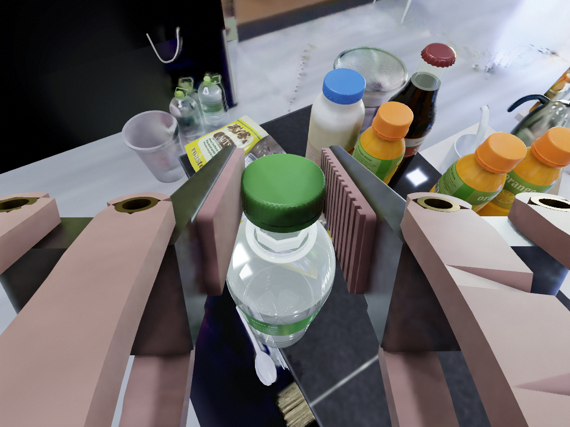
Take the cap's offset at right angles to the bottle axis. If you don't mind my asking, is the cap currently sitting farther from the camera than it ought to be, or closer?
closer
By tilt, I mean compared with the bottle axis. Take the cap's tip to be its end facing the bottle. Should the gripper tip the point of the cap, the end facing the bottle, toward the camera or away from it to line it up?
Away from it
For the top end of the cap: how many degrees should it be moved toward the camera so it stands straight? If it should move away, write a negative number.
+15°
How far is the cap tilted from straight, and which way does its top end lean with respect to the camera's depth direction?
15 degrees, top end away from the camera
